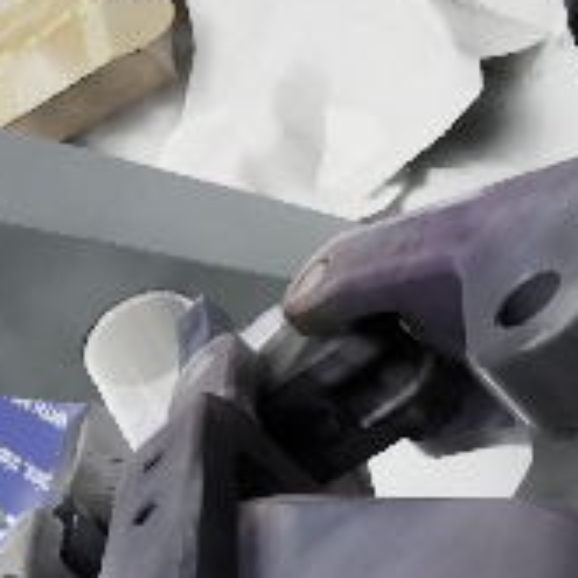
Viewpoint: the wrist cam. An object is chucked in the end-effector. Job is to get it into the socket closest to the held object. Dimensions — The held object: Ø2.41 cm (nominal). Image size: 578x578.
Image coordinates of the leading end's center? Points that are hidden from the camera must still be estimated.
(145, 342)

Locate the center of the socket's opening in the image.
(142, 339)

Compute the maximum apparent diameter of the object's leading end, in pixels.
125 px

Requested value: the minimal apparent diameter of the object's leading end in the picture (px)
88 px

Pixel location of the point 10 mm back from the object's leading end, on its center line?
(164, 376)

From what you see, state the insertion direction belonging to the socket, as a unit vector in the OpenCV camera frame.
[-0.41, -0.60, 0.69]

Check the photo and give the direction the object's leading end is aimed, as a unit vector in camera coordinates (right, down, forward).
[-0.40, -0.55, 0.74]

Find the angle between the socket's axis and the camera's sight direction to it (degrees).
49 degrees

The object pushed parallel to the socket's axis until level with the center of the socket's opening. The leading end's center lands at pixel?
(139, 332)

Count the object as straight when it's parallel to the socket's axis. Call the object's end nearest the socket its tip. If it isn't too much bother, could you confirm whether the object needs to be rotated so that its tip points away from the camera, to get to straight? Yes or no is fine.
No

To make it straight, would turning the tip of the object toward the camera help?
Yes

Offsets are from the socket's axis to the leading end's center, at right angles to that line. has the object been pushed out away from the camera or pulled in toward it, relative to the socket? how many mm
pulled in toward the camera, 2.4 mm

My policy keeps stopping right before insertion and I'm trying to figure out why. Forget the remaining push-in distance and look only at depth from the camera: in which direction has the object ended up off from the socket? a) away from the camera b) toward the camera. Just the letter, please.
b

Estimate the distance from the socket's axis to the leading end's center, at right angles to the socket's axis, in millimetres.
2.4 mm
